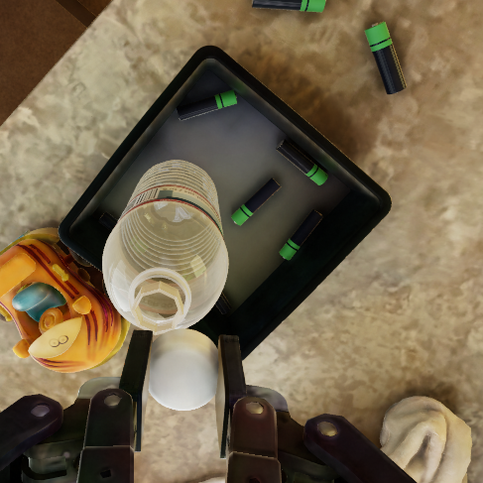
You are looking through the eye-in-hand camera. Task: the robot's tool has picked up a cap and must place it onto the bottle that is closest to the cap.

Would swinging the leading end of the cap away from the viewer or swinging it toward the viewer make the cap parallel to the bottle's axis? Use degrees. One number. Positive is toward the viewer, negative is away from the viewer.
+2
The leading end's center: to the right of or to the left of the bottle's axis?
Right
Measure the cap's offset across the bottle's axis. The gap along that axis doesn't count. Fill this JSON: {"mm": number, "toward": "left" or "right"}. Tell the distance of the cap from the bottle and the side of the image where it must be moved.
{"mm": 12.0, "toward": "left"}
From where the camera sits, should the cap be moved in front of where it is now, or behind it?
in front
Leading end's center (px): (183, 362)
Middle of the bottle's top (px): (157, 312)
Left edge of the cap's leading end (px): (146, 358)
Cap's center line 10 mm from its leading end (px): (182, 377)
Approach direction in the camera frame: [0.04, -0.28, 0.96]
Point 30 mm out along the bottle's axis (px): (150, 351)
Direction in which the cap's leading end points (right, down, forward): [0.03, -0.25, 0.97]
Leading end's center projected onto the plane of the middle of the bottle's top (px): (185, 320)
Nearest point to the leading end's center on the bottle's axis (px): (150, 352)
